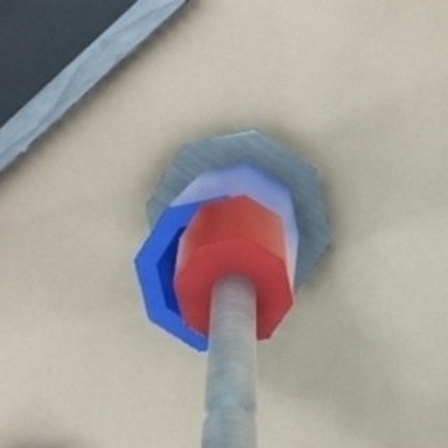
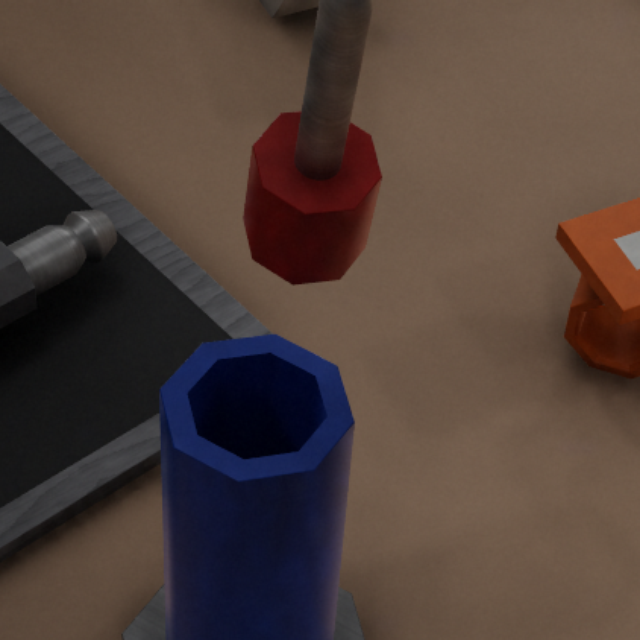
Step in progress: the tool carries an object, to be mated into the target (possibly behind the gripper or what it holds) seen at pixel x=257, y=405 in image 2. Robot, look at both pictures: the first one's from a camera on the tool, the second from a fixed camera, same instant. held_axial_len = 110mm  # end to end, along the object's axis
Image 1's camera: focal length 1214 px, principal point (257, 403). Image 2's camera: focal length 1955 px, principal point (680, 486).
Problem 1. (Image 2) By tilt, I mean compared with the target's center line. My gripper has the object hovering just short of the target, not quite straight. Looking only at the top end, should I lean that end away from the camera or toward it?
Away from the camera.

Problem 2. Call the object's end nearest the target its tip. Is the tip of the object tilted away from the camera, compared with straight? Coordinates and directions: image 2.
Yes

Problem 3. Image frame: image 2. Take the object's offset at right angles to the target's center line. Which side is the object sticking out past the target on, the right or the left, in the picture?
right

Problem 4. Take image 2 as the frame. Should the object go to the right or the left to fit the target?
It should go to the left.

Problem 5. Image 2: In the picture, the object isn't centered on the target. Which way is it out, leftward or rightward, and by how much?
Rightward, 6.2 mm

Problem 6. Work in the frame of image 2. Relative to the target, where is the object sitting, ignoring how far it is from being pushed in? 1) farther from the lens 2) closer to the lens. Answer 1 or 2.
1

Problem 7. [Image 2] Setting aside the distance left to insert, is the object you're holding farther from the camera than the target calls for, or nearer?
Farther

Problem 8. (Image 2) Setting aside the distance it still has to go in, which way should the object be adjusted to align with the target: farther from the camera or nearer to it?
Nearer

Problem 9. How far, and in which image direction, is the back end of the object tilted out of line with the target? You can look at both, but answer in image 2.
3° to the right

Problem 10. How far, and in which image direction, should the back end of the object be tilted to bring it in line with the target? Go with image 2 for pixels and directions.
3° to the left

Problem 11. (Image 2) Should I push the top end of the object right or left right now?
Left
